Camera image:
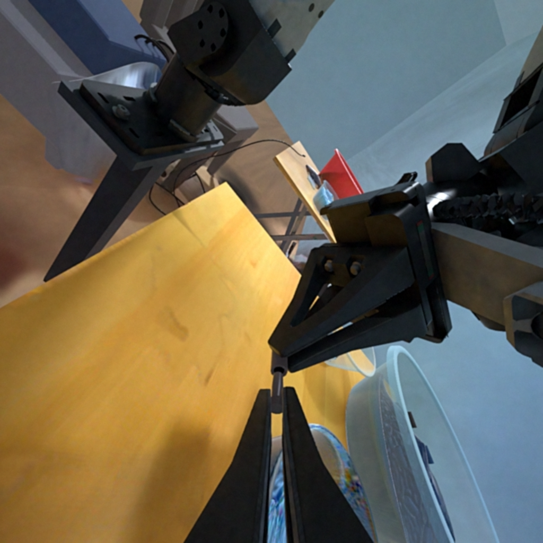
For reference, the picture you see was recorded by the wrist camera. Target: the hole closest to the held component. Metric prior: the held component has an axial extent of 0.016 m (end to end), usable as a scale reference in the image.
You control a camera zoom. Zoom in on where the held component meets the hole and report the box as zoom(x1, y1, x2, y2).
zoom(230, 330, 330, 430)
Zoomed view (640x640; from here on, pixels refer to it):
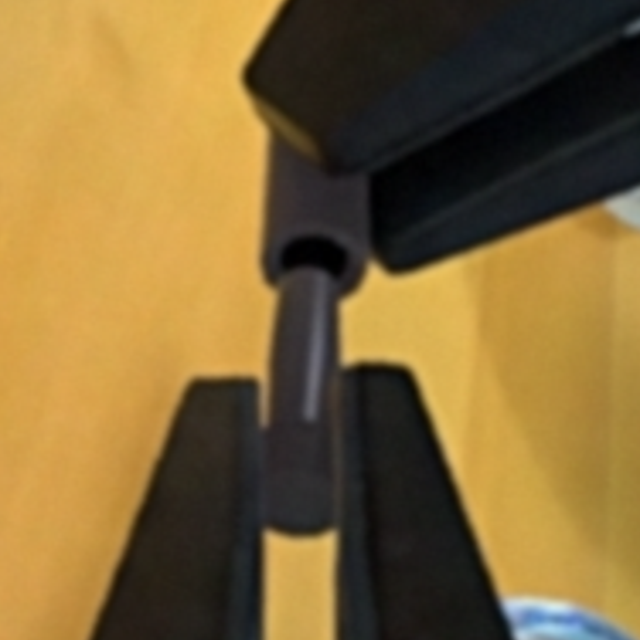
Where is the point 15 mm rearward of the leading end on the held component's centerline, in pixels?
(298, 489)
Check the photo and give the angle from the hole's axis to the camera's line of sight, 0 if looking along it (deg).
45.4 degrees
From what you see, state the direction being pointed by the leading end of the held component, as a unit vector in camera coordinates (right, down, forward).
[0.07, -0.41, 0.91]
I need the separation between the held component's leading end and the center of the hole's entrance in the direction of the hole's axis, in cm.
0.65 cm
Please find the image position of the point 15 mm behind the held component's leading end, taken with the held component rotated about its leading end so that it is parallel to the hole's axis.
(299, 481)
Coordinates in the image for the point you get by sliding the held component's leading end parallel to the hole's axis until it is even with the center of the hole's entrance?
(311, 223)
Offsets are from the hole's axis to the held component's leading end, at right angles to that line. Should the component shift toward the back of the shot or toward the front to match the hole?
Toward the back
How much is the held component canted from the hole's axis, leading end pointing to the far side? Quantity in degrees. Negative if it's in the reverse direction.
-2.8
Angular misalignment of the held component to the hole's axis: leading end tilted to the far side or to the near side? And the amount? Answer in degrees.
Near side, 2.8 degrees
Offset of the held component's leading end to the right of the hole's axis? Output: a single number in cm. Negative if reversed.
-0.04
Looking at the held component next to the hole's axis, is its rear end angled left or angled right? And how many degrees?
Left, 0.2 degrees
